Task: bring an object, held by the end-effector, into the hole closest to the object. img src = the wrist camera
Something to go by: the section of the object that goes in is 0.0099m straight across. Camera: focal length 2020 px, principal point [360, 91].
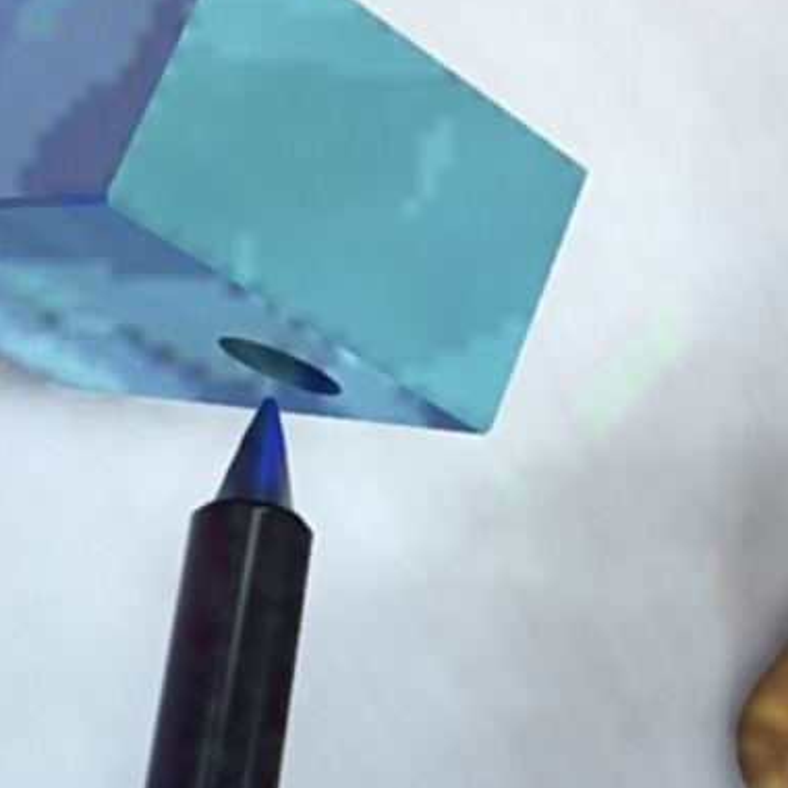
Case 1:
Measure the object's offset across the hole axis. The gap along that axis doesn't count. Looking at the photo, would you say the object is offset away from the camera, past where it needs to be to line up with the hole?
Yes
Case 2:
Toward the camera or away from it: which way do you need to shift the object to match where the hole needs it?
Toward
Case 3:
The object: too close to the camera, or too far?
Too far
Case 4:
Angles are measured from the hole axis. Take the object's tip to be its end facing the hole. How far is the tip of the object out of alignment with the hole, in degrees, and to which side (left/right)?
13.4 degrees, left
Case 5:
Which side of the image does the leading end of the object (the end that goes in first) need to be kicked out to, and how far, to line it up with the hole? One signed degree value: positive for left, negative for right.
-13.4°
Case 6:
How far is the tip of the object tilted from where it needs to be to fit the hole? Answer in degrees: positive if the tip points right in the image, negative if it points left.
-13.4°
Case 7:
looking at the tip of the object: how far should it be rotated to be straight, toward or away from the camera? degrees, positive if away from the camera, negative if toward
-9.7°
